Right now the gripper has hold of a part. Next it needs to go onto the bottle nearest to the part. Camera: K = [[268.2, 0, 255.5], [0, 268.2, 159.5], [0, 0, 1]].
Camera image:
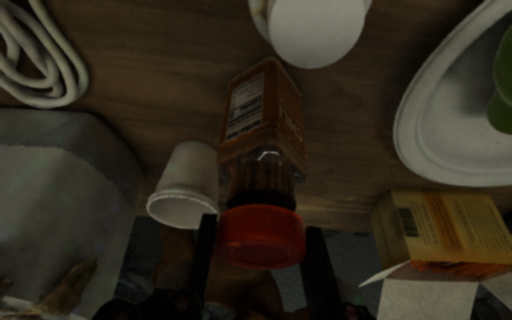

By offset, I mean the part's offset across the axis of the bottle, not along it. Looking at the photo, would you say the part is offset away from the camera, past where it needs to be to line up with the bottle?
Yes
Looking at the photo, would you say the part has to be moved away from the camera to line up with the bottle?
No
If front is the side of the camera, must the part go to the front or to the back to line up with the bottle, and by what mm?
To the front, 2 mm.
